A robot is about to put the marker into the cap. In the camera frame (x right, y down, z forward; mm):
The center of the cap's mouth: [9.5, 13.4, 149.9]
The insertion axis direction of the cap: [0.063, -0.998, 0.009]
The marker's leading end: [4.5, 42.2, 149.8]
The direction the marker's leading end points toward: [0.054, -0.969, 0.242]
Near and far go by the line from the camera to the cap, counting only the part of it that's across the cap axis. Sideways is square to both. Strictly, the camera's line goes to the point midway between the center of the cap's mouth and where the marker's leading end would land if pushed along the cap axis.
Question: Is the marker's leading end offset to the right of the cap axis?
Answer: No
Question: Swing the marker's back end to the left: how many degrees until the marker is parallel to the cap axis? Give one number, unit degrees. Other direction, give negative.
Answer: 1.2
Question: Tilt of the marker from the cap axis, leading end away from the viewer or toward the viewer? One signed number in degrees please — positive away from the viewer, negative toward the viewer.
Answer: 13.5
